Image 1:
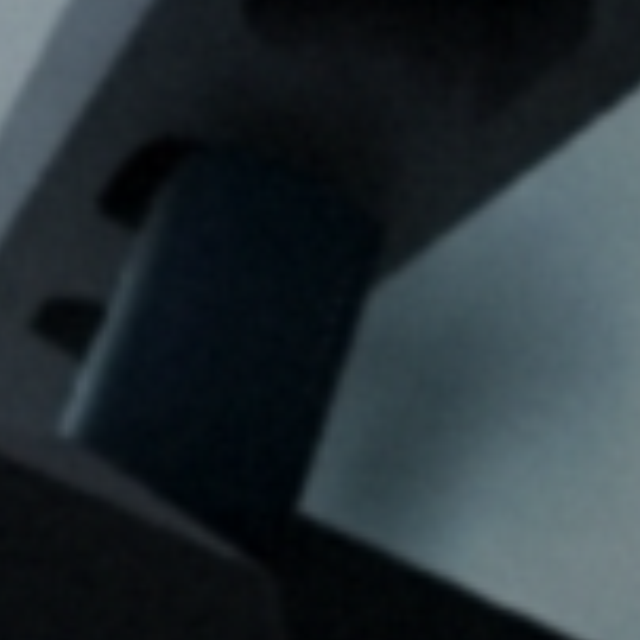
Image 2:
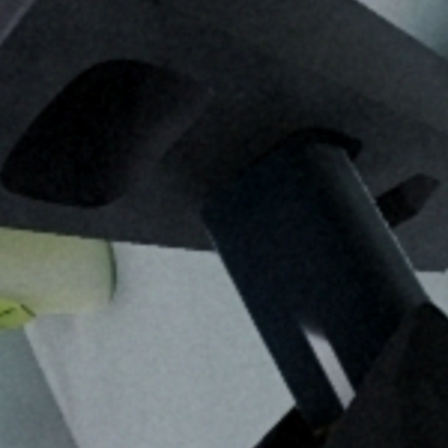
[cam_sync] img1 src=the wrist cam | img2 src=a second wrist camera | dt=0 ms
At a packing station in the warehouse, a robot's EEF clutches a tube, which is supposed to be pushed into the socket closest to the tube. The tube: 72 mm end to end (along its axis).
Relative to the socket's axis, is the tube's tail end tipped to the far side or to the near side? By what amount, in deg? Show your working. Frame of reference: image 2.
If it were straight, the tube would be seen about 63° from end-on
It's seen about 70° from end-on
Its tail end leans 70 - 63 = 7° to the far side, so its leading end points to the near side
=> 7° to the far side
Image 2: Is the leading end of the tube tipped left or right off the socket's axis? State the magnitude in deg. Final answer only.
3° right
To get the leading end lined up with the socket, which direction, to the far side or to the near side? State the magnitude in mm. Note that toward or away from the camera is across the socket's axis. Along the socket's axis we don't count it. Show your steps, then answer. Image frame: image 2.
Image 2: leading end at (269, 182), socket at (283, 182)
Image 1: leading end at (274, 209), socket at (228, 212)
Let g be the gap along the axis, d the offset away from image 2's camera, and s the offset to the right in image 2
s ≈ -1.9 mm
In image 2 it looks -1.2 mm out along the axis: 0.9 g + 0.44 d = -1.2
In image 1 it looks 4.4 mm across the axis (right is positive): -0.65 d + 0.76 s = 4.4
Solving: g = 3.1 mm, d = -9.0 mm
=> 9.0 mm to the far side
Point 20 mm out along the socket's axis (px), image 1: (186, 384)
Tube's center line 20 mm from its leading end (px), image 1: (208, 389)
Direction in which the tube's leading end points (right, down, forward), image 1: [0.33, -0.84, 0.42]
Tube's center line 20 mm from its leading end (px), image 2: (332, 297)
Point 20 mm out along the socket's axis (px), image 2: (347, 282)
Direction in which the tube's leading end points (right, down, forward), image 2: [-0.48, -0.81, 0.33]
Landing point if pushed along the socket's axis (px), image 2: (259, 166)
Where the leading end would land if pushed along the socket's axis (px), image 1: (280, 182)
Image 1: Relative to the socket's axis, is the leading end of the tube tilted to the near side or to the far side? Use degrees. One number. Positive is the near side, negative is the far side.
3
